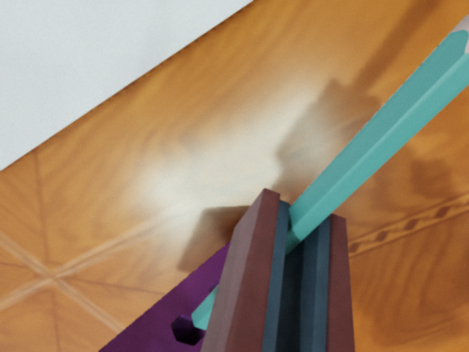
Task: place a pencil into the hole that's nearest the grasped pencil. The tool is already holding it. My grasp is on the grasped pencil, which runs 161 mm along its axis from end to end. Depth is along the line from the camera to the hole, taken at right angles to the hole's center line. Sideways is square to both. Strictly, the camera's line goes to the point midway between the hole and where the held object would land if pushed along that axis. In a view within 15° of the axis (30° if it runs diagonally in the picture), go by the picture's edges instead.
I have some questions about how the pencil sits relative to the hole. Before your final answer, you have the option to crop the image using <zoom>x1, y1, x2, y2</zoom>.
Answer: <zoom>140, 252, 240, 352</zoom>
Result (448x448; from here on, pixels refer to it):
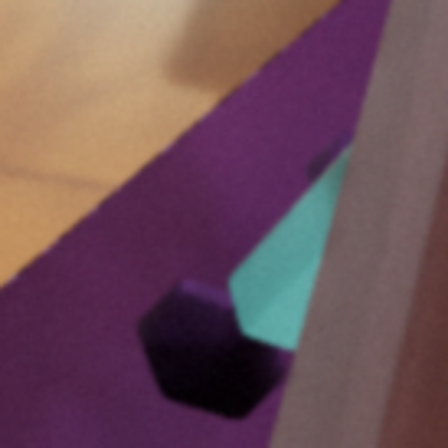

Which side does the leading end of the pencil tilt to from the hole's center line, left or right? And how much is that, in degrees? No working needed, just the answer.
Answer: 7° left

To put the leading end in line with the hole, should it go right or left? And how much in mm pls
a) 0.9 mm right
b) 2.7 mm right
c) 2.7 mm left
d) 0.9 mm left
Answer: c

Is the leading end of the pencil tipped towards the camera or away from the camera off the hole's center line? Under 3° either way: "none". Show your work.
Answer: Leading end at (277, 298)
10 mm back along its center line: (317, 257)
If it were straight, that would be at (317, 228)
The difference has a component of 22.6 px towards the camera
At about 10.26 px/mm, that's 22.6 / 10.26 = 2.2 mm
Its back end leans asin(2.2 / 10) = 13° that way, so its leading end points away from the camera
So: Away
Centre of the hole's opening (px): (211, 348)
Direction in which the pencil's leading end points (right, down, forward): [-0.36, 0.53, 0.77]

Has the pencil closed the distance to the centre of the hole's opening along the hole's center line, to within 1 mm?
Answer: No
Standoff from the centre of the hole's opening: 10.8 mm
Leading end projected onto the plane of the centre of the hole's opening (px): (237, 369)
